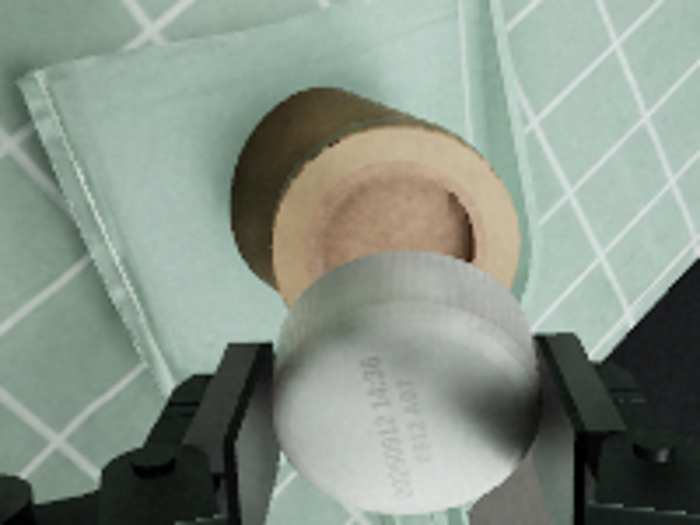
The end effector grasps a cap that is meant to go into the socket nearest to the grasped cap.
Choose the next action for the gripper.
Tilt the cap's rear end 7.0° right and 13.9° closer to the camera, pivoting on its leading end. Shift the cap 3.2 mm right and 15.3 mm farther from the camera. Then slide it straight in.
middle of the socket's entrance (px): (396, 249)
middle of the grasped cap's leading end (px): (405, 356)
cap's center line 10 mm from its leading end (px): (406, 397)
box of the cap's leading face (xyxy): [276, 248, 532, 450]
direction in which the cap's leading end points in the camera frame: [-0.04, -0.52, 0.86]
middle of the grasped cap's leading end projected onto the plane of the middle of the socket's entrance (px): (372, 198)
